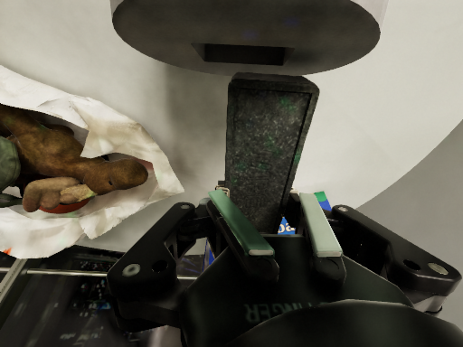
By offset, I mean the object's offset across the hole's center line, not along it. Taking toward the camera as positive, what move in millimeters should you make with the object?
3.0 mm

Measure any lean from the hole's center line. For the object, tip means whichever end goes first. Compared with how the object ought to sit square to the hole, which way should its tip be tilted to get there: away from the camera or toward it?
Away from the camera

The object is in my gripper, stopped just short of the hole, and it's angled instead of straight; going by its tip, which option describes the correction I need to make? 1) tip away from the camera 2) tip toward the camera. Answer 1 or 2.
1

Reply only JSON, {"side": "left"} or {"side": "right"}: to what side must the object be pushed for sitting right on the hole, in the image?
{"side": "left"}

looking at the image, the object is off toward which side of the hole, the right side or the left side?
the right side
